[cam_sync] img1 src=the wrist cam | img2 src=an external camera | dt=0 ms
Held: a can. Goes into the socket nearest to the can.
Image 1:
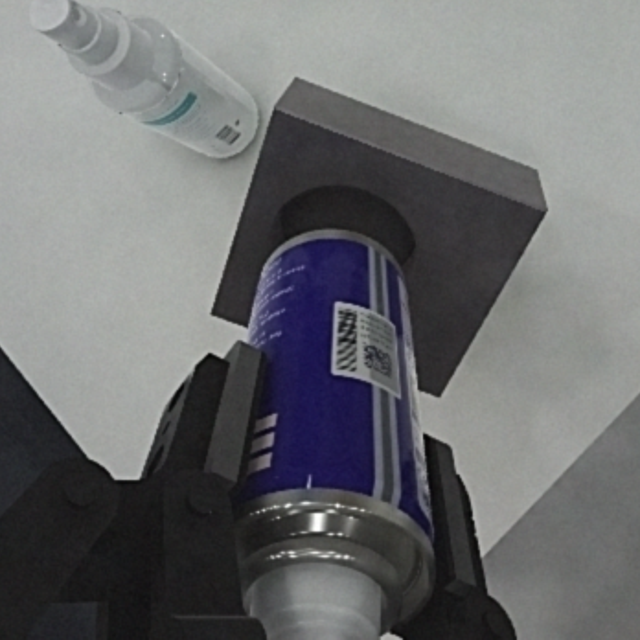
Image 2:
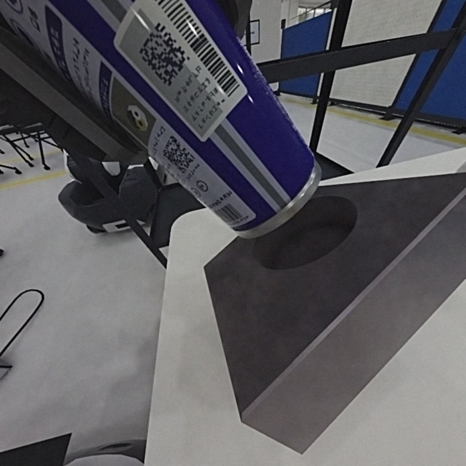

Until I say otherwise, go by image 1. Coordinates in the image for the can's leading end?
[332, 290]

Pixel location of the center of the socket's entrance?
[341, 252]

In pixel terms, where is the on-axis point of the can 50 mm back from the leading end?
[325, 416]

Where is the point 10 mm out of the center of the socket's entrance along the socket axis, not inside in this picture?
[336, 269]

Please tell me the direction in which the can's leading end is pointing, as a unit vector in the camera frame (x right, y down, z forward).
[-0.01, -0.48, 0.88]

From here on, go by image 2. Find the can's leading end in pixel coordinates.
[272, 200]

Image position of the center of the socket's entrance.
[295, 228]

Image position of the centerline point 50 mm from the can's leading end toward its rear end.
[184, 99]

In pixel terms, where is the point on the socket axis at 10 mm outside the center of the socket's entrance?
[284, 213]

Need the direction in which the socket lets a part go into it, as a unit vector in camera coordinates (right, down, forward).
[0.61, 0.72, 0.34]

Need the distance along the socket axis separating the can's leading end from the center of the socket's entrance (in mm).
17.9 mm

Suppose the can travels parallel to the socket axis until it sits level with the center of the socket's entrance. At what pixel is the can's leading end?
[291, 229]

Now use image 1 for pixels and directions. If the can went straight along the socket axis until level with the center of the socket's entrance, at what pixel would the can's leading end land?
[341, 258]

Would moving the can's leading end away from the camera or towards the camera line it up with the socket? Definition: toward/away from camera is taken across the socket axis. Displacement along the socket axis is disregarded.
Towards

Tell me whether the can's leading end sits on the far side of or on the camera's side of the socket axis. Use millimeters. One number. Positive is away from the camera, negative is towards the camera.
+2.1

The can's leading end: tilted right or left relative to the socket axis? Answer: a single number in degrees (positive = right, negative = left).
-8

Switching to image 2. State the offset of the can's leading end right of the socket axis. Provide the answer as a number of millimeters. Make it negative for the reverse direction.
-1.6

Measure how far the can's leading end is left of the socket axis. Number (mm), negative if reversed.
+1.6
